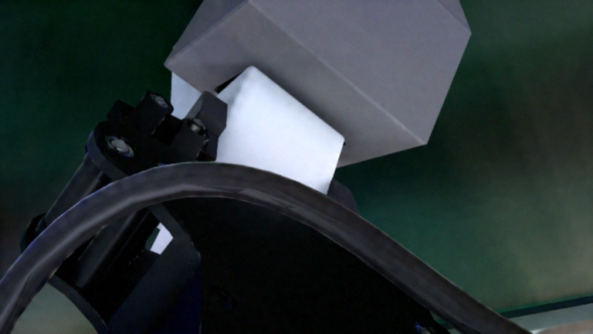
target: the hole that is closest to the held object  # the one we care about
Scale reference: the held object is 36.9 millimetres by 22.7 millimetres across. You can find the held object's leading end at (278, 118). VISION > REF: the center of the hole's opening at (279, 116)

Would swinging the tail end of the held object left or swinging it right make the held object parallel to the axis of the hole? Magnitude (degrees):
4° left
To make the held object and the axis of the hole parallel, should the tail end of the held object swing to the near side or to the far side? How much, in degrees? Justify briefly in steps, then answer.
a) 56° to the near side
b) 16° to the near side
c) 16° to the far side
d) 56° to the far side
If it were straight, the held object would be seen about 63° from end-on
It's seen about 47° from end-on
Its tail end leans 63 - 47 = 16° to the near side, so its leading end points to the far side
Answer: c
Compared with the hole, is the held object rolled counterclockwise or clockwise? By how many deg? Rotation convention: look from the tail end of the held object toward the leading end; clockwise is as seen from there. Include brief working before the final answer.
Across its leading end, its midline runs from (231, 81) to (323, 152)
Matched to the hole, that would run from (231, 80) to (322, 153)
So it's rolled about 2° counterclockwise
Answer: 2° counterclockwise
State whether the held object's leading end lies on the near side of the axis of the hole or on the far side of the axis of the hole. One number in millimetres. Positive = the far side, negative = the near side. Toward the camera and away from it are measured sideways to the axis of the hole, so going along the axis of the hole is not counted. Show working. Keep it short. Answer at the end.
Leading end at (278, 118), hole at (279, 116)
Gap along the axis ≈ 4.5 mm
Pushed straight in, it lands at (284, 106)
Its miss has a component of 11.4 px to the near side
Scale that way ≈ 1.46 px/mm
Offset = 11.4 / 1.46 = 7.8 mm
Answer: -7.8
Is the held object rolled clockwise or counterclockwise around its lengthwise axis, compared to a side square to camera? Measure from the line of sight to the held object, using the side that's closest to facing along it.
clockwise
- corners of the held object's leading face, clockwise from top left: (211, 99), (252, 62), (347, 137), (301, 167)
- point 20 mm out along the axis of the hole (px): (252, 168)
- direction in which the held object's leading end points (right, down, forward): [0.27, -0.73, 0.63]
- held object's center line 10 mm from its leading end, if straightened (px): (264, 144)
